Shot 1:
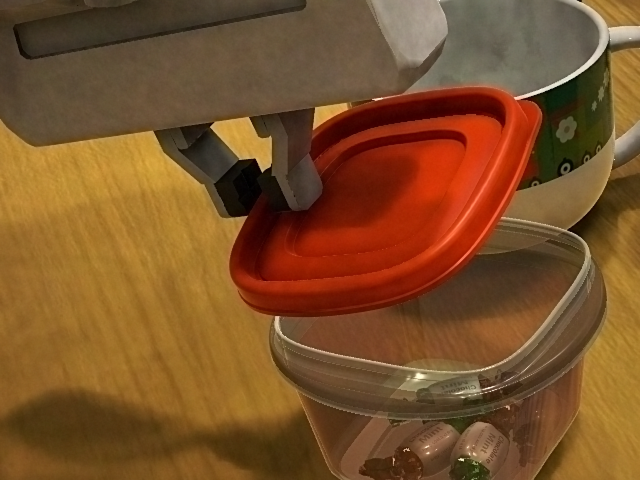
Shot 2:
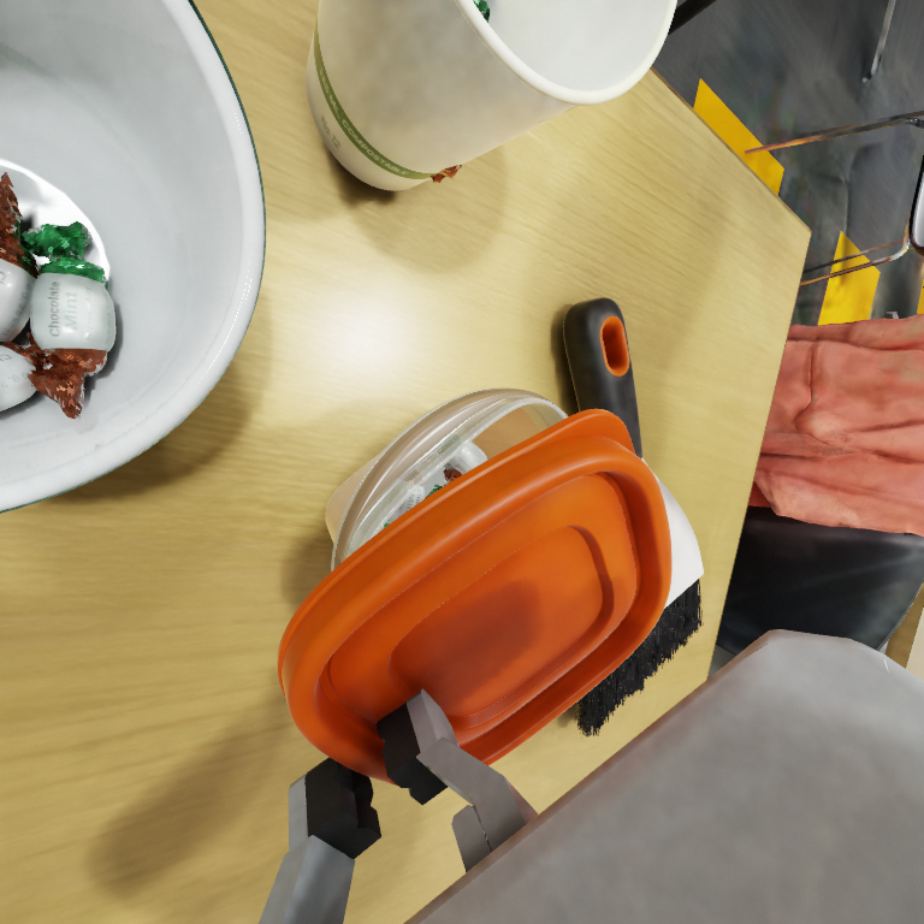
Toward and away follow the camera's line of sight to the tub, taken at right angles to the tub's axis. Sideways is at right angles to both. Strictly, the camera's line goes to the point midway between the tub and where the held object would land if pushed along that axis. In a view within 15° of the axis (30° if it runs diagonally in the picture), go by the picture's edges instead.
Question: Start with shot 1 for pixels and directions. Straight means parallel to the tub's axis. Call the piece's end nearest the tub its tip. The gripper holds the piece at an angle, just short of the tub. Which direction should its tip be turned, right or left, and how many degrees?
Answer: Left, 19 degrees
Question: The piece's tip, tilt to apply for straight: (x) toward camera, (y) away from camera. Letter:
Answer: x
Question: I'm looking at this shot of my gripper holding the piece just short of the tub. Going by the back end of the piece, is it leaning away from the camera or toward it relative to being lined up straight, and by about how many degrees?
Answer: Toward the camera, 4°
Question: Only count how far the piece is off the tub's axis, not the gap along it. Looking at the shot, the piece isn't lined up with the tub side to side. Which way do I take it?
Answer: Right
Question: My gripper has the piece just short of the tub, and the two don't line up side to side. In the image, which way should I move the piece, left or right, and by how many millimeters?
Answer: Right, 10.8 mm
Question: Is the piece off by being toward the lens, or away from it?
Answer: Away from the lens, 21.5 mm.
